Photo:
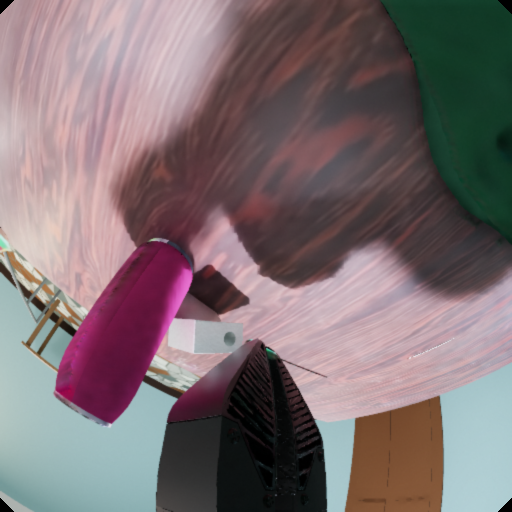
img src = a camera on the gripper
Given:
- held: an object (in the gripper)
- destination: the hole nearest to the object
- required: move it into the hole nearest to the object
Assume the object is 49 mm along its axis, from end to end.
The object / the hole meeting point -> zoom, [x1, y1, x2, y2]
[190, 280, 320, 410]
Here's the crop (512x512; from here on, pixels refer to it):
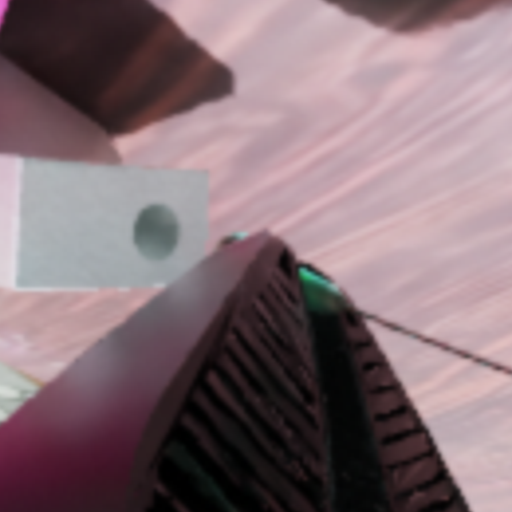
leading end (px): (232, 256)
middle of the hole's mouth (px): (157, 232)
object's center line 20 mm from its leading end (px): (333, 301)
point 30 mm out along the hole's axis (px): (301, 247)
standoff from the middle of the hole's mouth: 22.8 mm
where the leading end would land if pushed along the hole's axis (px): (128, 243)
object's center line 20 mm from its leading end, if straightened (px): (351, 269)

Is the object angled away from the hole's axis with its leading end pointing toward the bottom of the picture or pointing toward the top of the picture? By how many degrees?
11° up

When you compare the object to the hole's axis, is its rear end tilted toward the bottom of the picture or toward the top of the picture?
down

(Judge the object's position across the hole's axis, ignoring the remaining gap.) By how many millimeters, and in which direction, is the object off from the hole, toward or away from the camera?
5.0 mm toward the camera

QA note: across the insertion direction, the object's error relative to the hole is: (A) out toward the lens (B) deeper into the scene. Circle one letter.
A

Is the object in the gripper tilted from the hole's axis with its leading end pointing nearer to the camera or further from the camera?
further
